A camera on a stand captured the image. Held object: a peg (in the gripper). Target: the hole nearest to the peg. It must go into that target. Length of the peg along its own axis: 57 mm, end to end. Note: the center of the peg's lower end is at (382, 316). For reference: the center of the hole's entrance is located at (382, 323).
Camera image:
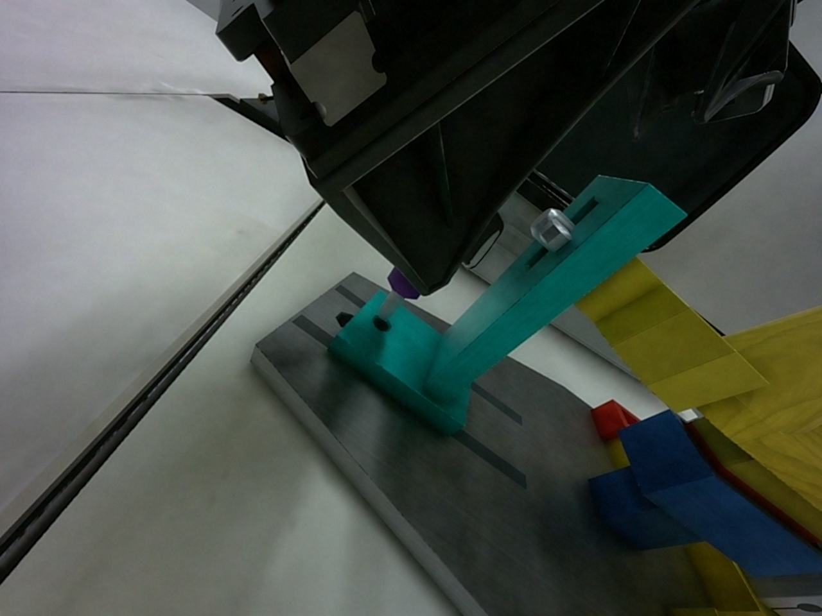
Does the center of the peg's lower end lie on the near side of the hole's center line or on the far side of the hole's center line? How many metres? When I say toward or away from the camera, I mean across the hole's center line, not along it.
0.0000 m
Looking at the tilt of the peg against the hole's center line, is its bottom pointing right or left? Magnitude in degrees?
0 degrees
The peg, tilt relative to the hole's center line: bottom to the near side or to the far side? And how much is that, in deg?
0 degrees
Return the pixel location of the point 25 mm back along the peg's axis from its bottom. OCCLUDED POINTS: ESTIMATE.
(405, 284)
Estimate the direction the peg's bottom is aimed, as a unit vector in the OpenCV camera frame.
[-0.51, 0.66, 0.56]
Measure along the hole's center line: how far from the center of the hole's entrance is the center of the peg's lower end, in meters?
0.0039 m
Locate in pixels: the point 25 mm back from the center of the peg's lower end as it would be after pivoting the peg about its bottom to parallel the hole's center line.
(405, 284)
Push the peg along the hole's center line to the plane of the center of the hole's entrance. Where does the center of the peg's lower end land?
(379, 321)
